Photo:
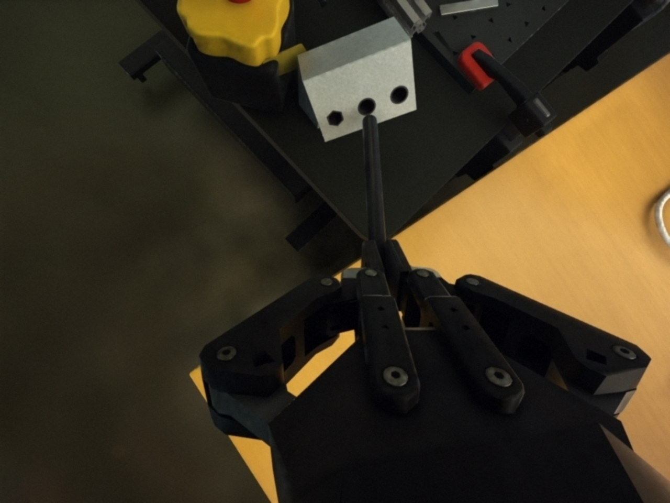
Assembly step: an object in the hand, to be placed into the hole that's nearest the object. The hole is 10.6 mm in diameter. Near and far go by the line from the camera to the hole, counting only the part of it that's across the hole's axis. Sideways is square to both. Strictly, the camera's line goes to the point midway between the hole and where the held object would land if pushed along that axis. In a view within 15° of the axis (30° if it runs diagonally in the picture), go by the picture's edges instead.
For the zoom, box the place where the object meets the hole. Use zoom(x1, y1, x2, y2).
zoom(320, 70, 420, 170)
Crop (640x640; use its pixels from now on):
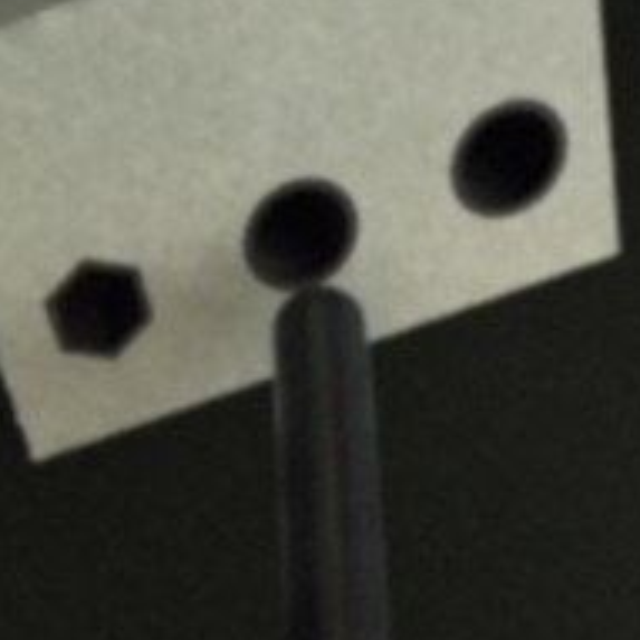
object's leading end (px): (317, 309)
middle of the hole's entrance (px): (300, 236)
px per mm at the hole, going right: 9.6
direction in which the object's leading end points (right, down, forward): [0.00, -0.92, 0.38]
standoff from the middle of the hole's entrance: 10.6 mm
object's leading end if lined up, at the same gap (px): (322, 288)
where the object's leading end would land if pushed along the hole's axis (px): (296, 256)
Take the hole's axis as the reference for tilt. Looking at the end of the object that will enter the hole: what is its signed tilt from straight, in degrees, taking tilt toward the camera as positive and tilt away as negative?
9°
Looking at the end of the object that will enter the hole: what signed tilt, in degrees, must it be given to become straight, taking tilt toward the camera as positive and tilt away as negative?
-9°
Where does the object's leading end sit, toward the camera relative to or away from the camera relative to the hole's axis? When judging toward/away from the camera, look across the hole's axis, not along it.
away
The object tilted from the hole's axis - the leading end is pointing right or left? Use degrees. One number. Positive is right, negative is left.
14
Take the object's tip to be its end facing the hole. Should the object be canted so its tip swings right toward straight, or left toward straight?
Left
